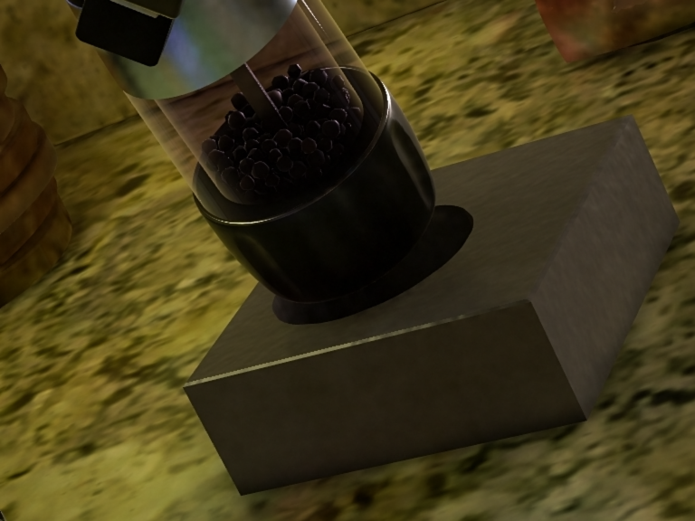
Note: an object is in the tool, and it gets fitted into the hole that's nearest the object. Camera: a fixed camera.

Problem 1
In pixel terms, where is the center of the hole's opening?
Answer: (372, 263)
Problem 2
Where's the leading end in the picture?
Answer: (350, 233)
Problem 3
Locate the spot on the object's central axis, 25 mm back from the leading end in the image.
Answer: (307, 170)
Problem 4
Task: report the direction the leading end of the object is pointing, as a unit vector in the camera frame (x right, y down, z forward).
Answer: [0.46, 0.67, 0.58]
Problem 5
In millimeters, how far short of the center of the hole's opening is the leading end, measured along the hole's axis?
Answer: 12.0 mm
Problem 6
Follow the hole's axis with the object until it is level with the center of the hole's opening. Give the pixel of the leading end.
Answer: (368, 269)
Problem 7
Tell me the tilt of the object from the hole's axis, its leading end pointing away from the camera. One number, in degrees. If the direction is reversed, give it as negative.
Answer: 16
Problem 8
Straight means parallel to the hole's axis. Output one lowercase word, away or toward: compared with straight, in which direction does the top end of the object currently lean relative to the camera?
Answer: toward
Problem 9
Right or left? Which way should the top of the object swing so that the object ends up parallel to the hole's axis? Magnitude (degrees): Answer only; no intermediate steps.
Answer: 7° right
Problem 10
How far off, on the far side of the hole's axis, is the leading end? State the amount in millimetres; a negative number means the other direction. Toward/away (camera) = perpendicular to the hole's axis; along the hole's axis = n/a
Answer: -3.1
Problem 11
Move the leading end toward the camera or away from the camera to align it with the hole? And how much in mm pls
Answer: 3.1 mm away
